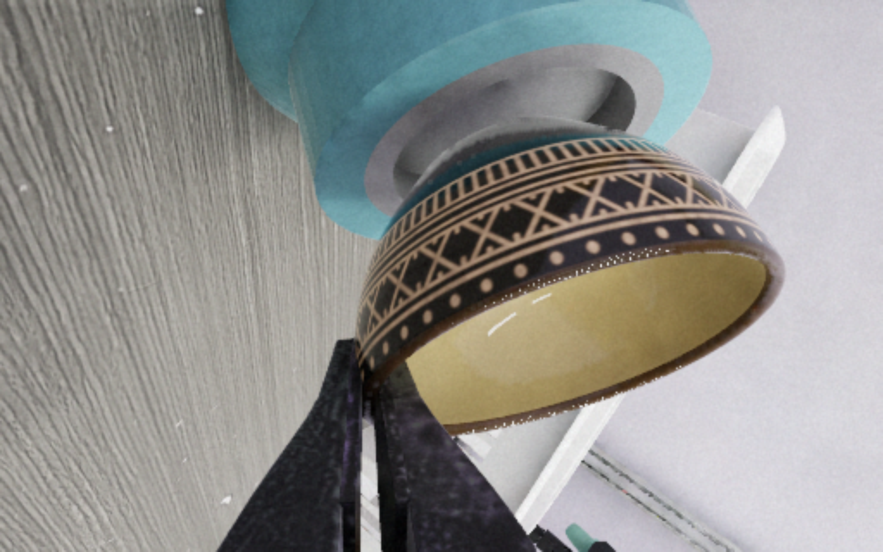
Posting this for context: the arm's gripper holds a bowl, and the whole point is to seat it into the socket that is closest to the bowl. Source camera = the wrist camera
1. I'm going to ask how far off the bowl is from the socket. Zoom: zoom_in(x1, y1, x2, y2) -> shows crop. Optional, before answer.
zoom_in(190, 0, 720, 530)
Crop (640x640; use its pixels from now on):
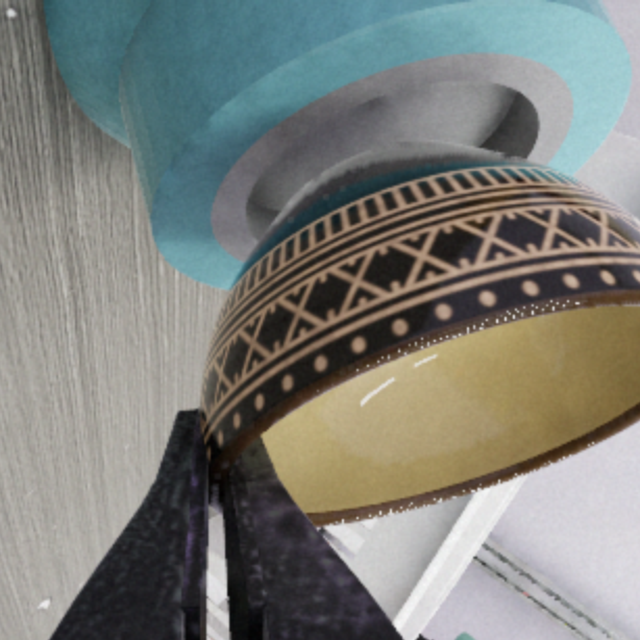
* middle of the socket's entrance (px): (392, 181)
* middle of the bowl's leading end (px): (379, 212)
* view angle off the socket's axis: 63 degrees
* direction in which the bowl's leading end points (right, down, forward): [-0.26, -0.86, 0.44]
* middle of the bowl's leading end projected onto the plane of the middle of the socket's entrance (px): (359, 154)

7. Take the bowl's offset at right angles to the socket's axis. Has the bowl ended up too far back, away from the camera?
No

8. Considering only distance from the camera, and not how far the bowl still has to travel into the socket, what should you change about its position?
Move it farther from the camera

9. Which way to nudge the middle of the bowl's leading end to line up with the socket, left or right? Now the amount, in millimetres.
right, 5.8 mm

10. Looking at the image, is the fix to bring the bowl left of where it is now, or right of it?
The fix is to bring it right.

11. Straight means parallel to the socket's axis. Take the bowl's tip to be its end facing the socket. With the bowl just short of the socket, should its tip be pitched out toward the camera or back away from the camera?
Out toward the camera

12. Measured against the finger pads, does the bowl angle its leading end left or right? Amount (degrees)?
left, 11 degrees
